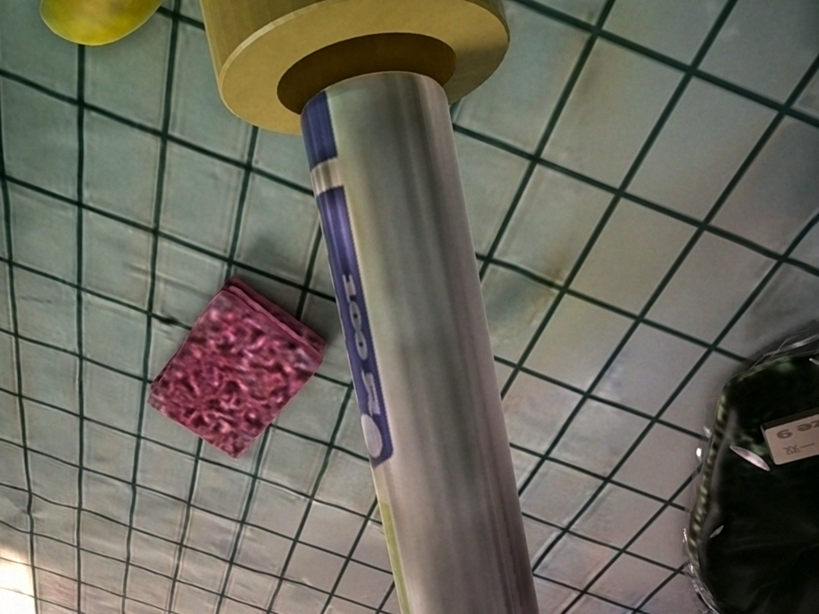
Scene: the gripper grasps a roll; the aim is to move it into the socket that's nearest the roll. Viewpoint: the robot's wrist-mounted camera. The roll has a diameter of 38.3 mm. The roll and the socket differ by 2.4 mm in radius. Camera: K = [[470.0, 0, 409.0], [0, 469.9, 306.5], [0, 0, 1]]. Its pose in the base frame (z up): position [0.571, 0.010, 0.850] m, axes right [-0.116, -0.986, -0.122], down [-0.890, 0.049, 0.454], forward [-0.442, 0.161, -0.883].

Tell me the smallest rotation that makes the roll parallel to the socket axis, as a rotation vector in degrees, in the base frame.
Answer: [0, 1, 1]

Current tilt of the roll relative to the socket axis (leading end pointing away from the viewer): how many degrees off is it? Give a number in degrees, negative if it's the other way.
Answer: -1

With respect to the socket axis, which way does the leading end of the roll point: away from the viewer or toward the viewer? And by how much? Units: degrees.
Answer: 1° toward

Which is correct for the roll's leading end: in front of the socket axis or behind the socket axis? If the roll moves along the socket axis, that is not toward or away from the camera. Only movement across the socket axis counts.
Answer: Behind

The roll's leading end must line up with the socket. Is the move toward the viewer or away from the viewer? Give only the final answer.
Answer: Toward

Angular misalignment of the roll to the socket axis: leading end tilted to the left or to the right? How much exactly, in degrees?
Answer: 0°

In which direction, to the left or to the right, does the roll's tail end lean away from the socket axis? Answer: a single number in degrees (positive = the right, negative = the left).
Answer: 0

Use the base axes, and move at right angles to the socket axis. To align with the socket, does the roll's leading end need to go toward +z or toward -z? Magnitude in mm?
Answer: 8.4 mm +z

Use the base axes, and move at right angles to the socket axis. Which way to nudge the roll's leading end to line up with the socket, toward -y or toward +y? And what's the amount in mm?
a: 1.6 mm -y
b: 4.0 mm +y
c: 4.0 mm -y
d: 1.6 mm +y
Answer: a

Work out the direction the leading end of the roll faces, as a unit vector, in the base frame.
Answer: [0.92, 0.13, -0.37]

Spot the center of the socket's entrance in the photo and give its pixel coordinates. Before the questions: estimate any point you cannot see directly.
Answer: (368, 83)

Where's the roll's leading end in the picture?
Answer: (371, 100)

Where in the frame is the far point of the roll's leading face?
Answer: (376, 123)

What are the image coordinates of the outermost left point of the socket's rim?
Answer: (280, 102)

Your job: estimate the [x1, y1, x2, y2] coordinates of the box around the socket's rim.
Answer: [276, 32, 457, 120]

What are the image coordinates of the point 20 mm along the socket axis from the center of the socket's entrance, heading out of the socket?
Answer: (385, 166)

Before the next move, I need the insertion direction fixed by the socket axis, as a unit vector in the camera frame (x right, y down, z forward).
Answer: [-0.20, -0.98, -0.05]

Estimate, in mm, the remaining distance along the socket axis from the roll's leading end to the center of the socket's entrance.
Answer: 0.4 mm

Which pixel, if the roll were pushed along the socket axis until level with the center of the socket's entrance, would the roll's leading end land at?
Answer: (371, 99)
